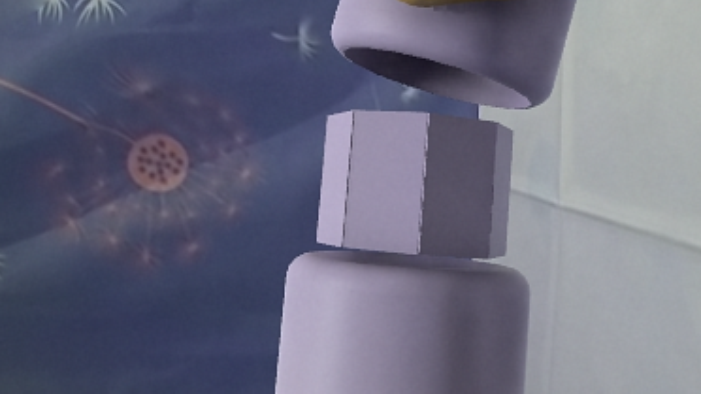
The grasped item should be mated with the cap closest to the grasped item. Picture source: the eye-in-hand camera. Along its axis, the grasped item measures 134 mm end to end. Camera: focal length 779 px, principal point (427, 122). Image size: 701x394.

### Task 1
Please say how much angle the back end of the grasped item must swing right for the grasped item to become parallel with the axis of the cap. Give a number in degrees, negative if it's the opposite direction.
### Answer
-11
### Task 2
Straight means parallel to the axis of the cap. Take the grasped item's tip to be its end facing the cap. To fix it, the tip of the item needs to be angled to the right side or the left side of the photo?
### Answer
It needs to be angled to the right side.
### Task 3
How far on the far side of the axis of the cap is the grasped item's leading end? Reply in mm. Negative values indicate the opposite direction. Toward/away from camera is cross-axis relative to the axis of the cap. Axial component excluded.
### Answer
-2.5
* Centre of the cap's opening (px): (436, 79)
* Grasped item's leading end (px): (421, 123)
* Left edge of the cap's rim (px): (342, 52)
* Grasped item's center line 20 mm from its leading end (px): (403, 349)
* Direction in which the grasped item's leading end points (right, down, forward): [0.08, -0.99, 0.11]
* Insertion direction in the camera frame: [0.27, -0.96, 0.10]
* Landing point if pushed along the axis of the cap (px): (435, 74)
